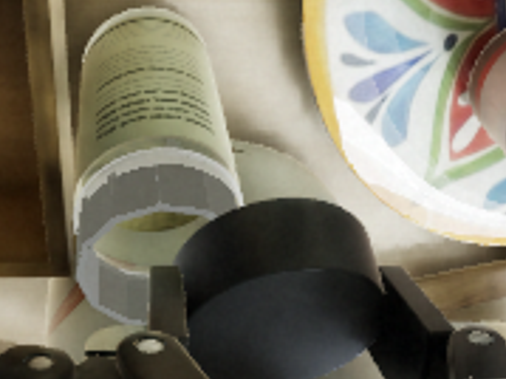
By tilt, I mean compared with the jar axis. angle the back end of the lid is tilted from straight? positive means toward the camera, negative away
-5.5°
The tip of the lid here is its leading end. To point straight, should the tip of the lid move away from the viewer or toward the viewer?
away
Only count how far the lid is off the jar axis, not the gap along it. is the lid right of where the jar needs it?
yes
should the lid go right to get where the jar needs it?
no
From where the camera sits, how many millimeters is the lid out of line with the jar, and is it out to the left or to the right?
26.1 mm, to the right
